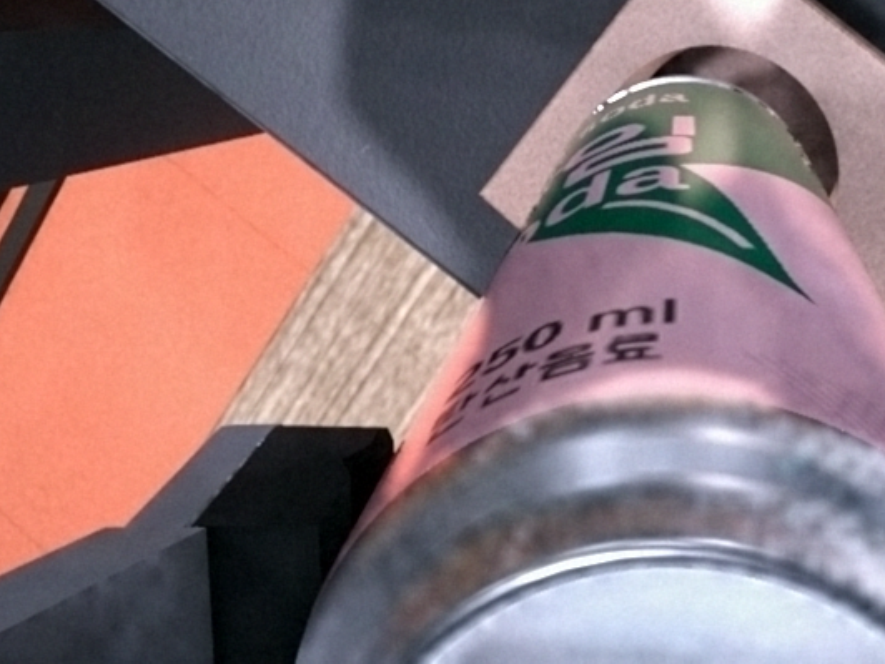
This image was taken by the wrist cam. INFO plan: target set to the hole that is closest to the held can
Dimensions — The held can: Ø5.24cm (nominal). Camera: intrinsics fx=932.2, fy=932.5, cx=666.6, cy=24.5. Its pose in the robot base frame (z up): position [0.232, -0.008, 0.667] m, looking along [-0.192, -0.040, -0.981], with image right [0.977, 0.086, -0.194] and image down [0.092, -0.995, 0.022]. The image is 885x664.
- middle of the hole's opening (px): (711,170)
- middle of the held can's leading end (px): (683,201)
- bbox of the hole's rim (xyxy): [591, 45, 838, 294]
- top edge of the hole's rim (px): (711,45)
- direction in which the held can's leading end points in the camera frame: [0.02, -0.11, 0.99]
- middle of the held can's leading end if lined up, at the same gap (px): (701,182)
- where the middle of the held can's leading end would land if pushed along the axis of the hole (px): (695,188)
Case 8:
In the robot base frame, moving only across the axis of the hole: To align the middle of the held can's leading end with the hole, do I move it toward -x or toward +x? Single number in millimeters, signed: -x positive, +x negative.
-3.3
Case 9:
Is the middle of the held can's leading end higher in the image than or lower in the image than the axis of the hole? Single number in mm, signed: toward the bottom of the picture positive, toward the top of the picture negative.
4.0
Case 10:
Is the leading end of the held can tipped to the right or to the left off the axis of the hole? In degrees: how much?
10 degrees left
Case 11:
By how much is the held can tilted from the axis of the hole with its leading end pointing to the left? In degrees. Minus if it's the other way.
10
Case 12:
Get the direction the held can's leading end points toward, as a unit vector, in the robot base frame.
[-0.18, 0.07, -0.98]
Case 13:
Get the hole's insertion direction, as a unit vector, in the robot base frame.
[0.00, 0.00, -1.00]
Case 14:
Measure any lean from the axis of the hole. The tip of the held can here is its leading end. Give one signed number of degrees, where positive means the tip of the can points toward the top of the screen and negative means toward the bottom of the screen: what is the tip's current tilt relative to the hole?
5
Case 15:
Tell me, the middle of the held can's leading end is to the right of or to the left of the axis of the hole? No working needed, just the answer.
left
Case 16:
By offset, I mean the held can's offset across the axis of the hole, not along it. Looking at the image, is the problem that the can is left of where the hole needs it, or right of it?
It's left of it.
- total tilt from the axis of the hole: 11 degrees
